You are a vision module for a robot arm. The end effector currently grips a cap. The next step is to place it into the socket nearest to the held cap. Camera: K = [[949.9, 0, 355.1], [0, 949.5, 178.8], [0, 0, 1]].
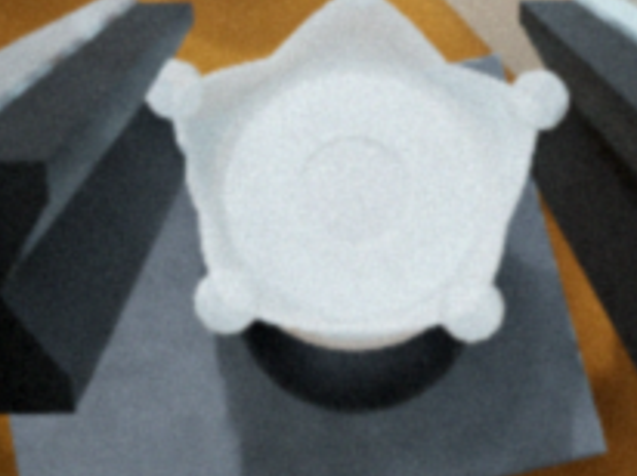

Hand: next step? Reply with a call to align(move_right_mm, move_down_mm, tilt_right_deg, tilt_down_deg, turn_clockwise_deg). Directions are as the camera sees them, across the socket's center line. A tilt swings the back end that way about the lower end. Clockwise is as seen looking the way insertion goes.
align(0.1, 9.1, 0, 10, 0)
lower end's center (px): x=354, y=221
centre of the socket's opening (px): x=355, y=288
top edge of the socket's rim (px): x=355, y=168
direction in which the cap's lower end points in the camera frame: [0.00, 0.35, 0.94]
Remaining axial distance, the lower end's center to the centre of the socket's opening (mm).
Hard to tell when looking along the axis: roughly 1 to 17 mm. A side view would settle it.
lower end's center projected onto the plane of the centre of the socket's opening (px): x=354, y=232
